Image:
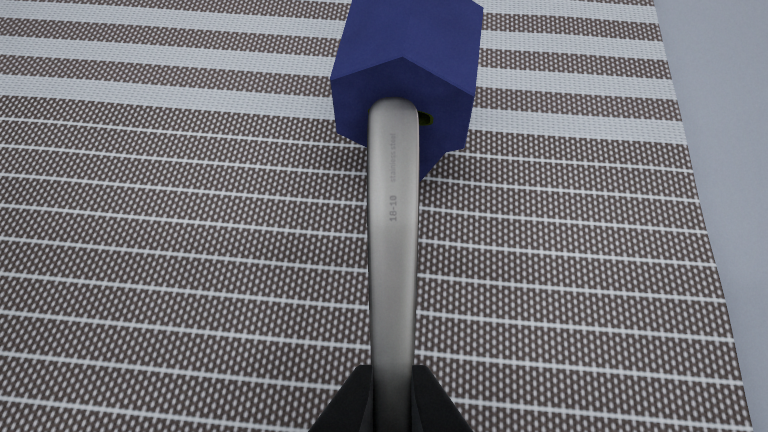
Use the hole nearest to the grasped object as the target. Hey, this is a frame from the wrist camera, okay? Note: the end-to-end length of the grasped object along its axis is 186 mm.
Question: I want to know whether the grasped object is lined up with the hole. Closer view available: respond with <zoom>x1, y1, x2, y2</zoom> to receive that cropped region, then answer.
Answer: <zoom>240, 0, 530, 290</zoom>
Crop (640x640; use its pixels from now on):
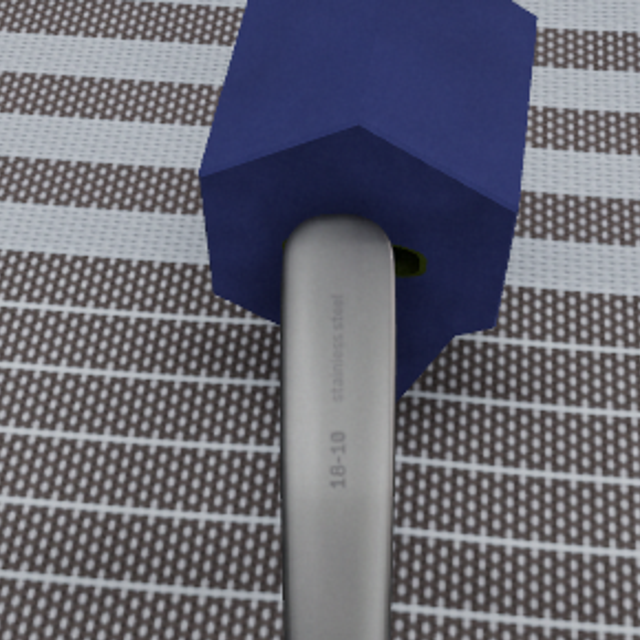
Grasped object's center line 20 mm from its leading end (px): [337, 359]
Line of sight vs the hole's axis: 48.9°
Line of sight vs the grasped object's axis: 52.4°

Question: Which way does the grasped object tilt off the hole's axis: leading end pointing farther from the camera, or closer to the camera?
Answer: Closer

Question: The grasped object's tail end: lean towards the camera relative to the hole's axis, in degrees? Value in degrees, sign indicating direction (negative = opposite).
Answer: -4.7
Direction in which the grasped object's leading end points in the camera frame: [0.01, -0.90, 0.43]

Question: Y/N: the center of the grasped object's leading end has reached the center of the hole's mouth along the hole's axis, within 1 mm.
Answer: Yes
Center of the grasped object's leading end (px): [338, 215]
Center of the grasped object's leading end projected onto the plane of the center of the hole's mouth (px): [338, 214]

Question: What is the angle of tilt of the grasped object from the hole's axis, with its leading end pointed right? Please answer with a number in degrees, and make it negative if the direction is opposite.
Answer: -8.9

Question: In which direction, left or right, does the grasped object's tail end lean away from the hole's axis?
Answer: Right
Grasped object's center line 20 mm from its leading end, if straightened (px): [312, 347]

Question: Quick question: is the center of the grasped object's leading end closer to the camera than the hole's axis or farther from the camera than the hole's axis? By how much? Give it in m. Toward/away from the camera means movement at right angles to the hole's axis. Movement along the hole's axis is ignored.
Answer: 0.0069 m closer

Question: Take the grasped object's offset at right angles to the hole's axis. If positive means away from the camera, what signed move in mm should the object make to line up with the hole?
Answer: +6.9 mm
